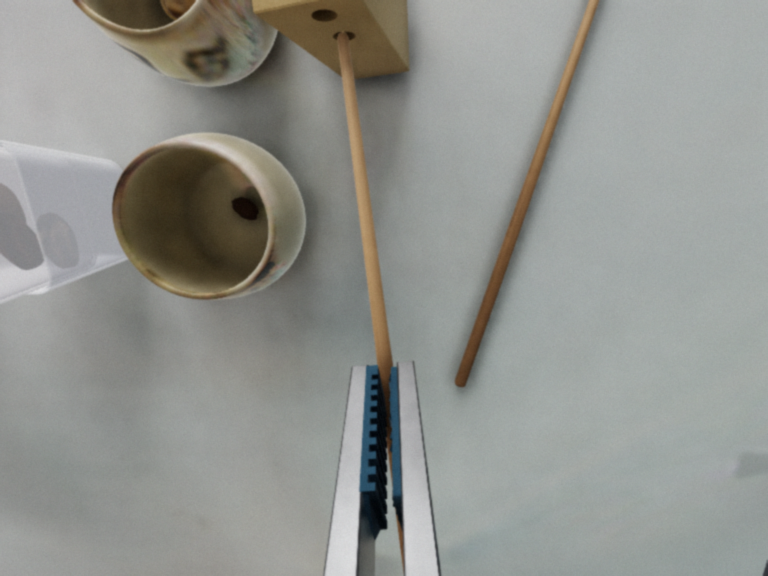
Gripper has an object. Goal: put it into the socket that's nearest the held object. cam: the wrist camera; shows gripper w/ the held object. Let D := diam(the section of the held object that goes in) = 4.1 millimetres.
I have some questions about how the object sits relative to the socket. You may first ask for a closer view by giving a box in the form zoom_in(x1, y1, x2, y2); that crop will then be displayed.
zoom_in(250, 0, 420, 170)
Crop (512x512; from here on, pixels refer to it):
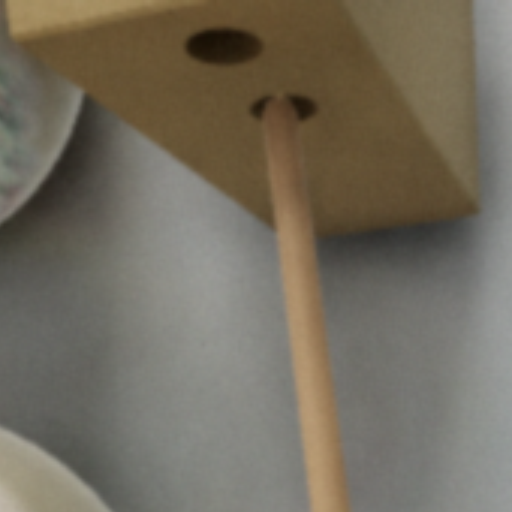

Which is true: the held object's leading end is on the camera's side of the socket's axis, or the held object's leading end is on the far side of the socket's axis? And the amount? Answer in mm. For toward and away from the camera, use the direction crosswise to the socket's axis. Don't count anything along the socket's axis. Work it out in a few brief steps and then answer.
Leading end at (277, 100), socket at (224, 47)
Gap along the axis ≈ 4.1 mm
Pushed straight in, it lands at (274, 56)
Its miss has a component of 10.1 px away from the camera
Scale that way ≈ 4.29 px/mm
Offset = 10.1 / 4.29 = 2.4 mm
Final answer: 2.4 mm to the far side

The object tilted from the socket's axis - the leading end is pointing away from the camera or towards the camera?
Away

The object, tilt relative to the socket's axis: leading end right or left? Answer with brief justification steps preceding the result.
Leading end at (277, 100)
30 mm back along its center line: (314, 382)
If it were straight, that would be at (301, 394)
The difference has a component of 13.2 px right
At about 8.65 px/mm, that's 13.2 / 8.65 = 1.5 mm
Its tail end leans asin(1.5 / 30) = 3° that way, so its leading end points left
Final answer: Left

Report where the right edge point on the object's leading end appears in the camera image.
(295, 98)

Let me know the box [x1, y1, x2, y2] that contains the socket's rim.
[185, 28, 263, 64]

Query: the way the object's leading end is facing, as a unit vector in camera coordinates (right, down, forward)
[-0.13, -0.99, -0.12]

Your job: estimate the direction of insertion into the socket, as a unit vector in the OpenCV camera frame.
[-0.06, -0.96, -0.28]

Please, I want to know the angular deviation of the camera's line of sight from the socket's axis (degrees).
68

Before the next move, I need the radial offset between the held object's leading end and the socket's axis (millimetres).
5.8

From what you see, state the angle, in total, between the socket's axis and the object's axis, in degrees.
10
